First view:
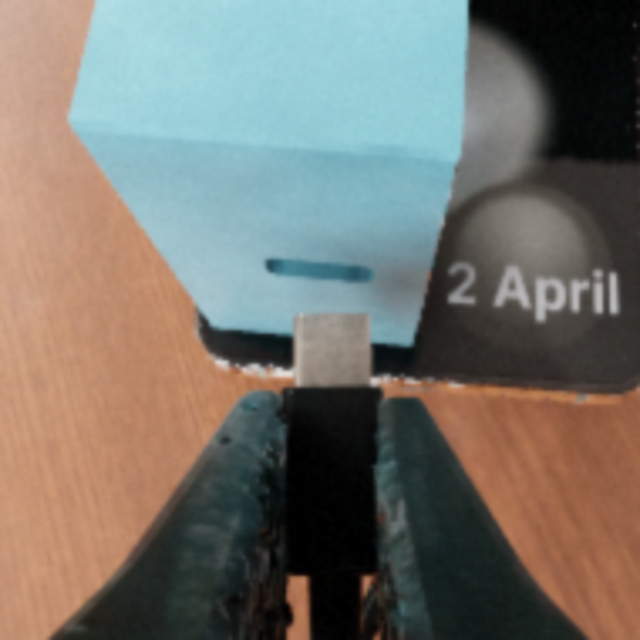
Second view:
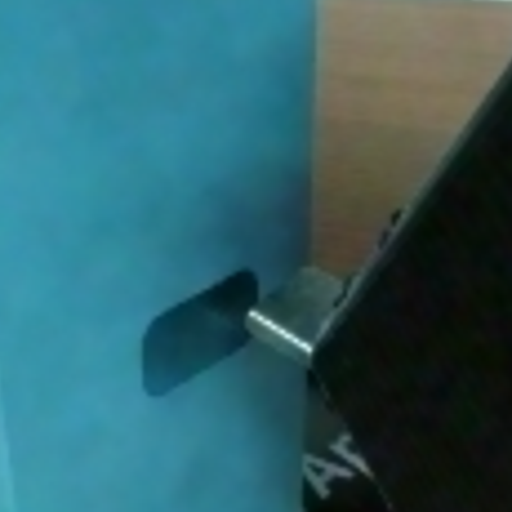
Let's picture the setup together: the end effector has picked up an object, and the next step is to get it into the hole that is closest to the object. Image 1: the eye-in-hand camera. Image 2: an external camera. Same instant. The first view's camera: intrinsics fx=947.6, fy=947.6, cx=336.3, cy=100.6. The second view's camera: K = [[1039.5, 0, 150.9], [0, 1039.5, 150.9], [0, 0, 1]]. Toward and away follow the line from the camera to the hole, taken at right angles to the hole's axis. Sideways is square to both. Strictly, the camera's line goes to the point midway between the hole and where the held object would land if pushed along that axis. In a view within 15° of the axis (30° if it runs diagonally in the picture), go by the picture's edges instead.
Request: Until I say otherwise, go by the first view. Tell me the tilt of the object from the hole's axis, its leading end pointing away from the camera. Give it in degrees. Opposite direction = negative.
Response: -7
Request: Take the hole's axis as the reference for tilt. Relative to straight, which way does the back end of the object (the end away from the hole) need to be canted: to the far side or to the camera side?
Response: Camera side
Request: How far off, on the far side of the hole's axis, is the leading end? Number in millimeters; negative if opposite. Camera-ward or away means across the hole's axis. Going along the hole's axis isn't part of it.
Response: -5
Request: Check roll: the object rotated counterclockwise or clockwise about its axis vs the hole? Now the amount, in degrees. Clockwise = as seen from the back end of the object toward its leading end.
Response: counterclockwise, 1°
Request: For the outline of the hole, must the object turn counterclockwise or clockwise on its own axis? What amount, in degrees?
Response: clockwise, 1°
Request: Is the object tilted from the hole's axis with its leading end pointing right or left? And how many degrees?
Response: left, 7°
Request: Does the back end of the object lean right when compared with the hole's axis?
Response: yes
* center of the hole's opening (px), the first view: (319, 270)
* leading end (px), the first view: (331, 313)
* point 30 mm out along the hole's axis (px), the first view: (287, 558)
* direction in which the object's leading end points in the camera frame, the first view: [-0.01, -0.95, 0.31]
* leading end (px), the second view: (278, 296)
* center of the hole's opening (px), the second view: (202, 332)
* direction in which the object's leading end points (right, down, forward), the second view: [-0.73, -0.38, 0.56]
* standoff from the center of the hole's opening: 6 mm
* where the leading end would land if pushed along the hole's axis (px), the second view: (222, 265)
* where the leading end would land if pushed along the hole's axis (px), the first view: (337, 260)
